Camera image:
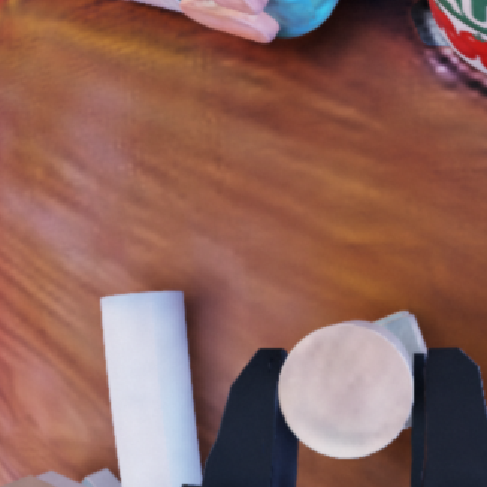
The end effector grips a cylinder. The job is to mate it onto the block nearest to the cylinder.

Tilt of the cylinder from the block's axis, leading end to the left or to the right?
left

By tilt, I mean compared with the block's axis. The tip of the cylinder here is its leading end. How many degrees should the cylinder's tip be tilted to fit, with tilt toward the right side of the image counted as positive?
6°

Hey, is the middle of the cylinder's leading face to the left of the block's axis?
yes

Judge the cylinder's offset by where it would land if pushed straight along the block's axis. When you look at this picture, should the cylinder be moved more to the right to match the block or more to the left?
right

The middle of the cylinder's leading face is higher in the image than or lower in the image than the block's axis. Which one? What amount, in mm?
higher, 2.6 mm

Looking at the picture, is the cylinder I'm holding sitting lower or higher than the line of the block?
higher

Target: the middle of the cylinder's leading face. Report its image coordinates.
(357, 375)

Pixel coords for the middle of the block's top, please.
(374, 383)

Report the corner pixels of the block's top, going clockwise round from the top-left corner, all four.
(304, 353), (408, 312), (446, 414), (342, 450)

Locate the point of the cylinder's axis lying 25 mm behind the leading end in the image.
(347, 389)

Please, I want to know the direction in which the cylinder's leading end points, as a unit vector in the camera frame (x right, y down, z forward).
[0.18, -0.03, 0.98]

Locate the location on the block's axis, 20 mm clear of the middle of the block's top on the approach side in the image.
(361, 396)

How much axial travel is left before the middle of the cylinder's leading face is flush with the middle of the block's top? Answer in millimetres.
Unclear from nearly end-on: probably 0 to 7 mm. A side view would settle it.

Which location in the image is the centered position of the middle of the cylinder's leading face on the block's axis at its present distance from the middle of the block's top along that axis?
(372, 386)

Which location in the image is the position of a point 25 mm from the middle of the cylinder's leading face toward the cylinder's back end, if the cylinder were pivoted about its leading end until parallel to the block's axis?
(336, 390)

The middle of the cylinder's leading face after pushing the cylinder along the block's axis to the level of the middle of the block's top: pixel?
(360, 373)
